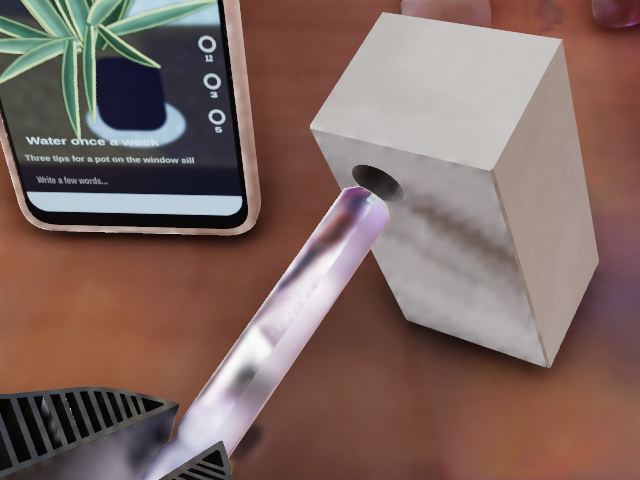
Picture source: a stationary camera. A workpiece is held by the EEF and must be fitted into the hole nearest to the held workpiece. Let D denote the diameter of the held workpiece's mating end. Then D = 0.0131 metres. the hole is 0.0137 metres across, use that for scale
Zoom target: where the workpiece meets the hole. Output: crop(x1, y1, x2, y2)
crop(180, 100, 460, 380)
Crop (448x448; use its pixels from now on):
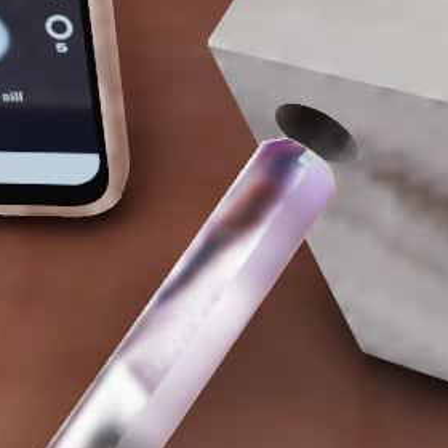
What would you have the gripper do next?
Tilt the workpiece's rear end 4.2 degrees right and 17.7 degrees towards the camera, pivoting on its leading end. Shift the workpiece 2 mm away from the camera. Then guide it straight in.
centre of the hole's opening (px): [316, 133]
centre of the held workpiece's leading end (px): [308, 153]
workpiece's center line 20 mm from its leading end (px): [230, 266]
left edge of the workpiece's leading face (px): [277, 132]
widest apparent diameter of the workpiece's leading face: 75 px
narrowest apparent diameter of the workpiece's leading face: 11 px
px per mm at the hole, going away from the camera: 3.0
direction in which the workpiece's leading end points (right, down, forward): [0.57, -0.82, 0.07]
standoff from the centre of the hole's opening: 4 mm
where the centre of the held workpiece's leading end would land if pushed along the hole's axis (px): [321, 130]
